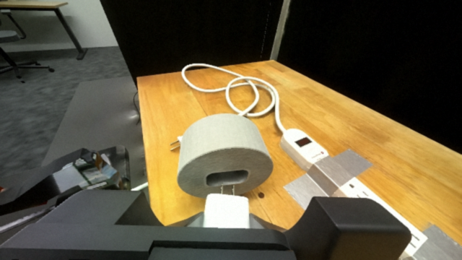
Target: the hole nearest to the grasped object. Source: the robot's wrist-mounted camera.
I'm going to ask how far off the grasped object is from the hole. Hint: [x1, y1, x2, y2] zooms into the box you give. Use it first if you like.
[170, 150, 270, 250]
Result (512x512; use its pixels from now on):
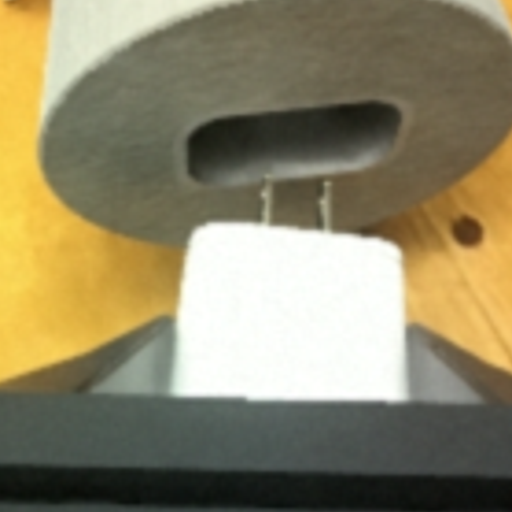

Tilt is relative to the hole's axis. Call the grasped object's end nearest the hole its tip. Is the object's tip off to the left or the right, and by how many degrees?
The right, 10.7°

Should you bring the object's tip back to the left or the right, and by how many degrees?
The left, 10.7°

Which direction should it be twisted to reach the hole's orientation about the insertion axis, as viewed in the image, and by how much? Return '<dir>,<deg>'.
counterclockwise,7.8

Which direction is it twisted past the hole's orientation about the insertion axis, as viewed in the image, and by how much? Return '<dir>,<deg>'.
clockwise,7.8

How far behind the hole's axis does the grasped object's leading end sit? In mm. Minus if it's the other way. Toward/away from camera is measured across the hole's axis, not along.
12.1

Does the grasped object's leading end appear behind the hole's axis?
yes

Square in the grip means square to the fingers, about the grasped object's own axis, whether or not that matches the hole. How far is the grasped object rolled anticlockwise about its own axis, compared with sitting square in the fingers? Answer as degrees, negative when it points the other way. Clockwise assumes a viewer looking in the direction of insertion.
-10.6

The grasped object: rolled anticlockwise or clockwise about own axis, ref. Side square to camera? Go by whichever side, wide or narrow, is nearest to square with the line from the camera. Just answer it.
clockwise
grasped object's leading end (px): [295, 178]
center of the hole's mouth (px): [294, 145]
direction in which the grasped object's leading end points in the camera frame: [0.02, -0.70, 0.72]
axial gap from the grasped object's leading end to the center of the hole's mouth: 1.3 mm
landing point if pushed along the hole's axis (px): [294, 173]
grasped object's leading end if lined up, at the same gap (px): [295, 151]
